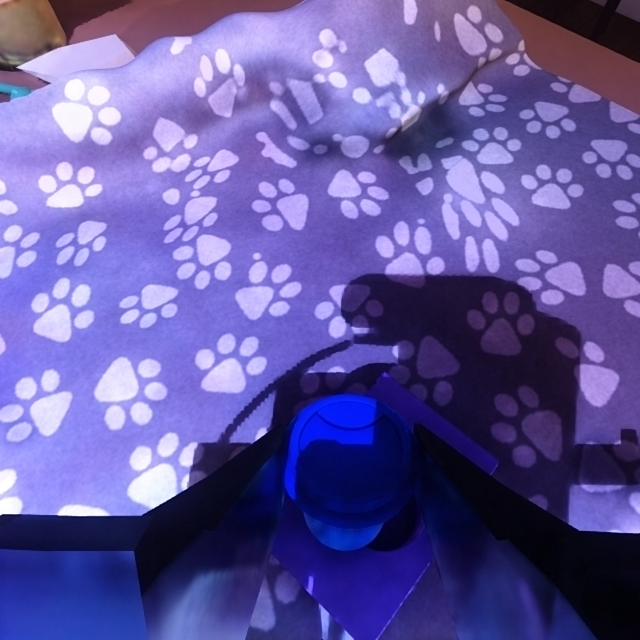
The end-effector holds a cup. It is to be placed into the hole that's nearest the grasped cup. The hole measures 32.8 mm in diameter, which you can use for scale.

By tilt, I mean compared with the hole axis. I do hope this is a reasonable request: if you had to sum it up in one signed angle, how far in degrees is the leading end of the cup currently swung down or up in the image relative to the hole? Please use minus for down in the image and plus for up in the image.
-15°

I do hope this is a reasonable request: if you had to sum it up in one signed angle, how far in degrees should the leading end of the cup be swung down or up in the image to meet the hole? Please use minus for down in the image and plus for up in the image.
+15°

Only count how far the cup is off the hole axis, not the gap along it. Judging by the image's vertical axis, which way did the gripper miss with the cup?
Down

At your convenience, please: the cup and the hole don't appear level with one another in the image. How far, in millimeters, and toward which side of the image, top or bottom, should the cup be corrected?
Toward the top, 3.8 mm

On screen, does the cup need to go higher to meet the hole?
Yes

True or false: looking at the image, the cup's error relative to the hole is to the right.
False

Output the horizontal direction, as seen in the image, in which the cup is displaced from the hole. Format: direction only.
left

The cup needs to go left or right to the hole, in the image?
Right
